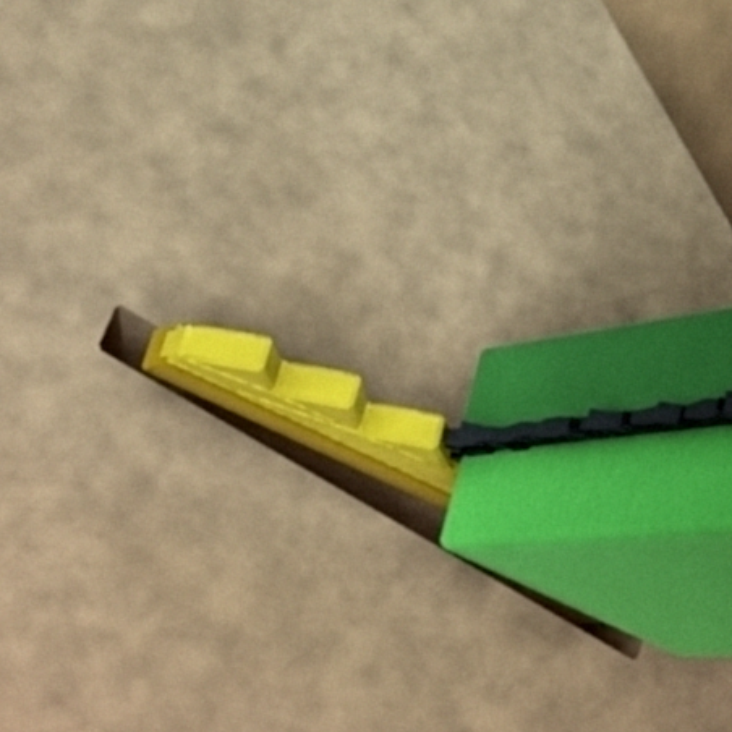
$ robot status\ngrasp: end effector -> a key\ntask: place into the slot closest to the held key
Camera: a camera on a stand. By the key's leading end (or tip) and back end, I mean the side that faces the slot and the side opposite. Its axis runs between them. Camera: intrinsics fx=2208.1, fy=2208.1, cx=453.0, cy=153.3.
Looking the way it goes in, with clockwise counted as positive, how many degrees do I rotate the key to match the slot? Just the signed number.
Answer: +6
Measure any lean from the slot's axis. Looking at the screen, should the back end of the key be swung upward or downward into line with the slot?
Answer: upward
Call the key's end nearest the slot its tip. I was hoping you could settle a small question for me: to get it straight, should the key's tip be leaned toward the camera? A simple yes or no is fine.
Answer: No
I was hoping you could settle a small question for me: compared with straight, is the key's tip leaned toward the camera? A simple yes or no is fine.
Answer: Yes
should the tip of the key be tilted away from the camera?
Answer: yes
